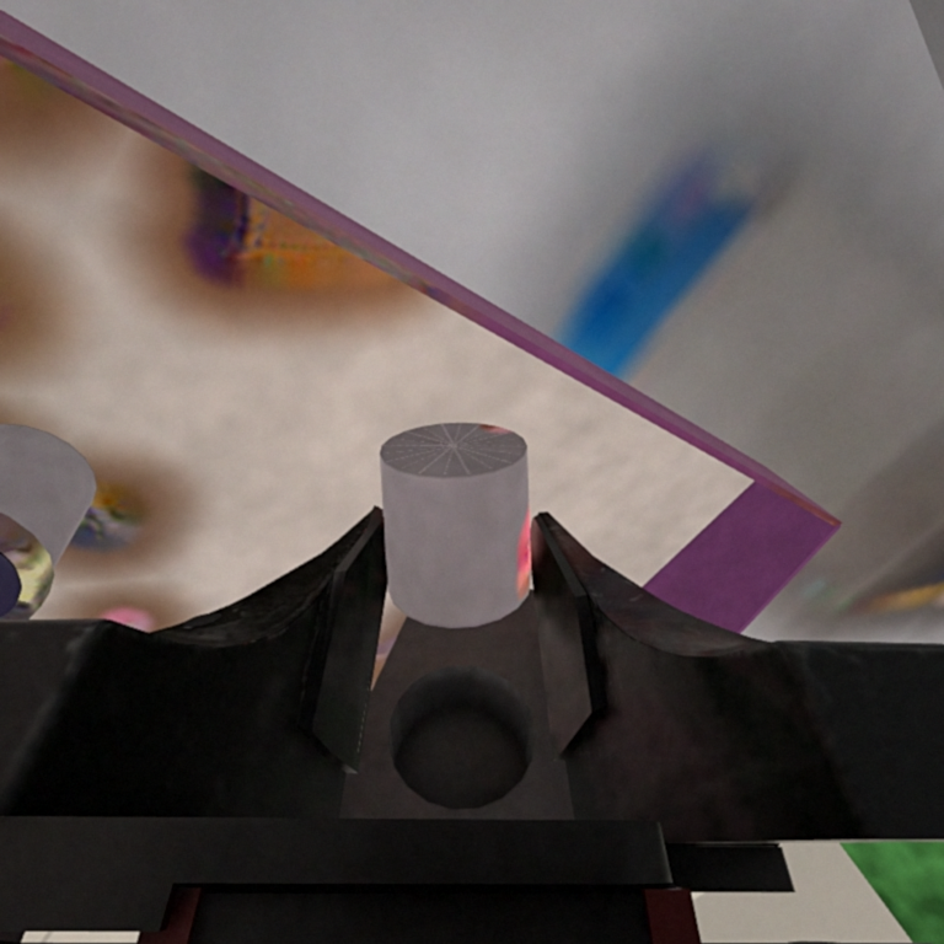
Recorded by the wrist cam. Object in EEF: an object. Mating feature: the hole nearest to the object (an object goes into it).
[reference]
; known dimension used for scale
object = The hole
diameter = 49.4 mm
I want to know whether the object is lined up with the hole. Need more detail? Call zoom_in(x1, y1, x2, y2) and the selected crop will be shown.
zoom_in(190, 404, 730, 944)
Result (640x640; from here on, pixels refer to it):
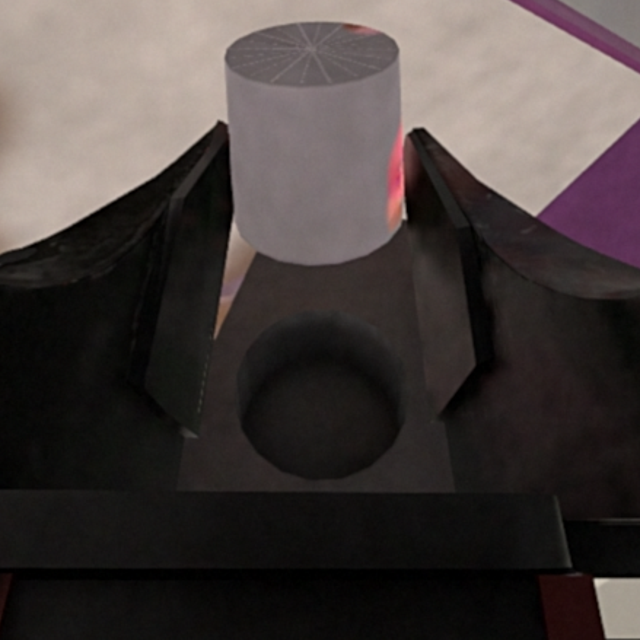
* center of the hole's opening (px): (322, 384)
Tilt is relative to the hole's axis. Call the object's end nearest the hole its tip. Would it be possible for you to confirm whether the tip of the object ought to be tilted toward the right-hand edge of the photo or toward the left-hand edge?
It ought to be tilted toward the left-hand edge.
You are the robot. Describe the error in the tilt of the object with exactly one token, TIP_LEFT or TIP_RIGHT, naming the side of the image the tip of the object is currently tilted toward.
TIP_RIGHT
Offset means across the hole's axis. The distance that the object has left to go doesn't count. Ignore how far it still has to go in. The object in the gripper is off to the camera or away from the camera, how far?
Away from the camera, 16.0 mm.
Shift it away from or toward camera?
Toward
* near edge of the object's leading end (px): (316, 265)
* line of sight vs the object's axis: 53.8 deg
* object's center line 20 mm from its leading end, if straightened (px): (320, 146)
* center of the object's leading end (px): (319, 206)
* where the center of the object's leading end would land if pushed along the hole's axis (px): (316, 333)
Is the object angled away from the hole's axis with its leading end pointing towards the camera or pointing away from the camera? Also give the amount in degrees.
8.4 deg towards
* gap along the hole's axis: 54.2 mm
